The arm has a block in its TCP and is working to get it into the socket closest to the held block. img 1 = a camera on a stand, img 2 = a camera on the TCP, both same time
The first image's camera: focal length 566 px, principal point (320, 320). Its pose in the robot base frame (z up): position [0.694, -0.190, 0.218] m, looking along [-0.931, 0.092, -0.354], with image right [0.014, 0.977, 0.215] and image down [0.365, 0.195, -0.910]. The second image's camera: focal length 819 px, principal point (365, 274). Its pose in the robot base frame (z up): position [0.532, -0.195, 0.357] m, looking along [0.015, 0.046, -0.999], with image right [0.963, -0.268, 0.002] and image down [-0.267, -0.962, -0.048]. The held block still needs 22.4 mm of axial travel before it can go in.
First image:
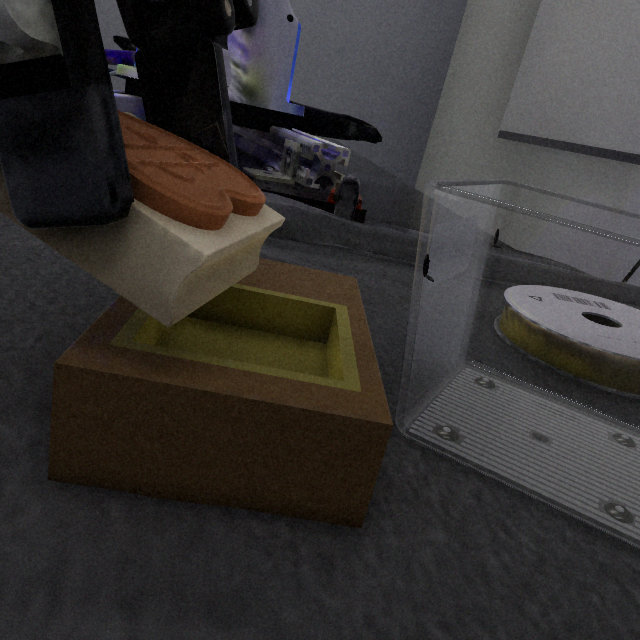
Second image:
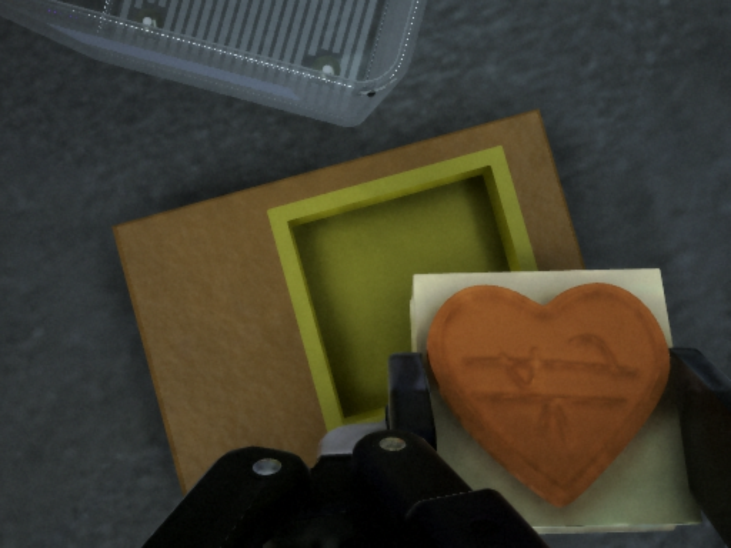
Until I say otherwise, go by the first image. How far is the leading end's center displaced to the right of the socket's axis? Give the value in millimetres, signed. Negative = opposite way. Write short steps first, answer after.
Leading end at (131, 234), socket at (250, 321)
Gap along the axis ≈ 22.4 mm
Pushed straight in, it lands at (122, 320)
Its miss has a component of 126.2 px to the left
Scale that way ≈ 3.84 px/mm
Offset = 126.2 / 3.84 = 32.9 mm
Answer: -32.9

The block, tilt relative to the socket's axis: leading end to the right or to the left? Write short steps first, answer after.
Leading end at (131, 234)
20 mm back along its center line: (166, 161)
If it were straight, that would be at (139, 149)
The difference has a component of 28.8 px to the right
At about 4.68 px/mm, that's 28.8 / 4.68 = 6.2 mm
Its back end leans asin(6.2 / 20) = 18° that way, so its leading end points to the left
Answer: Left

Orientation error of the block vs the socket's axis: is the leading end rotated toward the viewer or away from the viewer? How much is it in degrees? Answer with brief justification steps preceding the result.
If it were straight, the block would be seen about 74° from end-on
It's seen about 66° from end-on
Its back end leans 74 - 66 = 8° toward the viewer, so its leading end points away from the viewer
Answer: 8 degrees away

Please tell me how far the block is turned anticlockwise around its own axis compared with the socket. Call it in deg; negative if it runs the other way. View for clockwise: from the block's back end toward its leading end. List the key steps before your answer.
Across its leading end, its midline runs from (43, 174) to (219, 294)
Matched to the socket, that would run from (28, 178) to (226, 286)
So it's rolled about 14° clockwise
Answer: -14

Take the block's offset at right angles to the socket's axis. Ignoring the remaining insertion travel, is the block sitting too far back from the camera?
No.

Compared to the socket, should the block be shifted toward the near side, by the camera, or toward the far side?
Toward the far side, 11.2 mm.
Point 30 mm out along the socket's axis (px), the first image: (269, 218)
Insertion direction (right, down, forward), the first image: [-0.21, 0.91, 0.35]
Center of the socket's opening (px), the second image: (417, 294)
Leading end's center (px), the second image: (533, 410)
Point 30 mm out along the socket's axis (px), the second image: (426, 290)
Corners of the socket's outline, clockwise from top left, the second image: (286, 221), (490, 164), (548, 367), (342, 425)
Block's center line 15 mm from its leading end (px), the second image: (547, 394)
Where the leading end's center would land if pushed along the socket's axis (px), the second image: (514, 399)
